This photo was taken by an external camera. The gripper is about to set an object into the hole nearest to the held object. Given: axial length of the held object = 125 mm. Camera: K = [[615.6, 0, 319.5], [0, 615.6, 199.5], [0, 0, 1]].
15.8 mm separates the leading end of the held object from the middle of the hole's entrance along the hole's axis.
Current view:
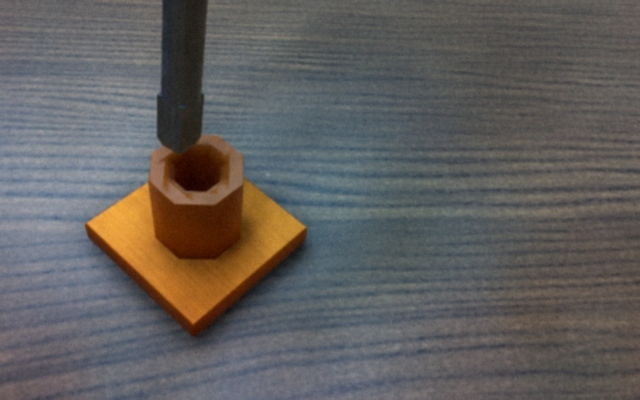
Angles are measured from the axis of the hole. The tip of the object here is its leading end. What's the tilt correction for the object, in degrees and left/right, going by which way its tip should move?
4° right
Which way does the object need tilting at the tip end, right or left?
Right
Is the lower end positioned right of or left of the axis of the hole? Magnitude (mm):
Left, 4.5 mm
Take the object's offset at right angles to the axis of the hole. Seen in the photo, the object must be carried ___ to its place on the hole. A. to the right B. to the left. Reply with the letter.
A
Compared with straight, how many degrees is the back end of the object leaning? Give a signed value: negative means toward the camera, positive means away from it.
+6°
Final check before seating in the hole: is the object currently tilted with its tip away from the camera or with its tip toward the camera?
It is tilted with its tip 6° toward the camera.
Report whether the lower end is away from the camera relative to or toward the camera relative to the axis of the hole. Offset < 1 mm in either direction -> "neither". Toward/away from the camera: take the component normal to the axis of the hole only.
Toward
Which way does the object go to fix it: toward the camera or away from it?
Away from the camera, 5.6 mm.
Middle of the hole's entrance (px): (197, 167)
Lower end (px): (178, 144)
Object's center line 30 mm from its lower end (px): (183, 42)
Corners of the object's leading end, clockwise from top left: (158, 145), (177, 132), (198, 144), (180, 158)
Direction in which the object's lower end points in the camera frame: [-0.19, 0.69, 0.70]
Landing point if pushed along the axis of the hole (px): (181, 183)
